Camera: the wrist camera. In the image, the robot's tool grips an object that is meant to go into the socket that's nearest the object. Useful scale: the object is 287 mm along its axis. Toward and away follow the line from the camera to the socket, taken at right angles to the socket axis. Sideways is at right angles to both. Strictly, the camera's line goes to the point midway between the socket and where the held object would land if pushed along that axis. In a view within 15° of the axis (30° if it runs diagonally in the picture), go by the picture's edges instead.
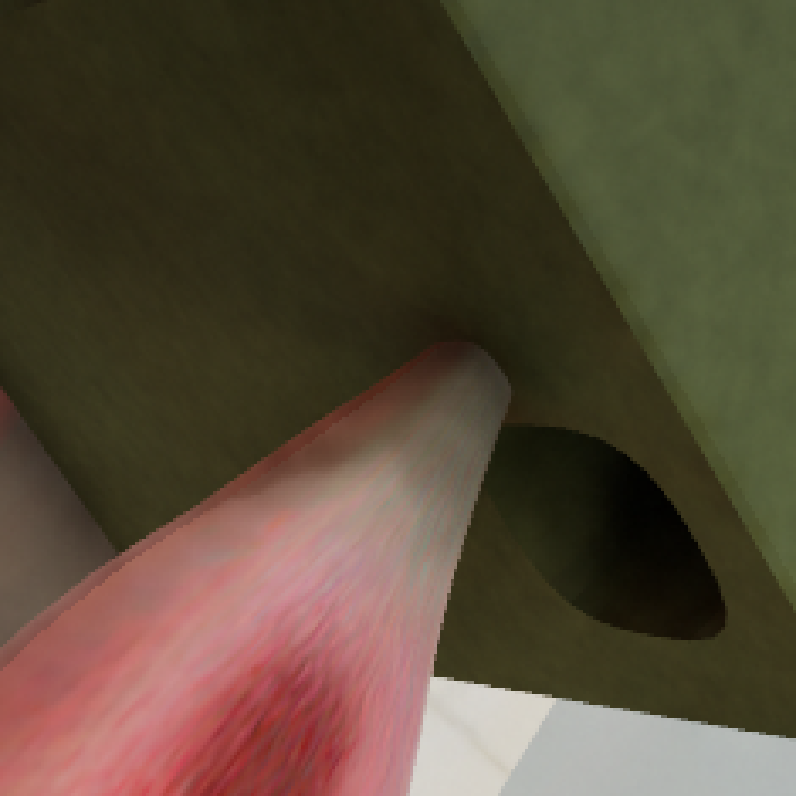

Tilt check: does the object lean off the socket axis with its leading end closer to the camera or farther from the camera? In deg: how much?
6 degrees farther

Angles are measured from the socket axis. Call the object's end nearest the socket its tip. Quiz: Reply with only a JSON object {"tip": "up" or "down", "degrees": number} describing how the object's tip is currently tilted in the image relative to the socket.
{"tip": "up", "degrees": 8}

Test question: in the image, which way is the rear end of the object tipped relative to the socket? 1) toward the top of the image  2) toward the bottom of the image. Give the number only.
2

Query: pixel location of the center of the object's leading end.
(469, 371)

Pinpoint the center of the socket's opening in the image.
(596, 533)

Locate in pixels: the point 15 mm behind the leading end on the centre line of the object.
(293, 596)

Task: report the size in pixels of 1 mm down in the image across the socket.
20.8

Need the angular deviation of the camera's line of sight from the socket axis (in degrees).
63

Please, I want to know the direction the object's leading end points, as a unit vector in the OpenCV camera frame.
[0.51, -0.66, 0.55]

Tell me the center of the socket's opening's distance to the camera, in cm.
11.3 cm

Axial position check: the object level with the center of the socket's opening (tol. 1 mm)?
yes

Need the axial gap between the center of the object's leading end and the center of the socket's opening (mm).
0

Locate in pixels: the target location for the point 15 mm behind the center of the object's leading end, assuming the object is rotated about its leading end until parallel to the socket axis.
(248, 574)

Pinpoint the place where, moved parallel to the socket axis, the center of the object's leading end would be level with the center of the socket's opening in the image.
(476, 365)
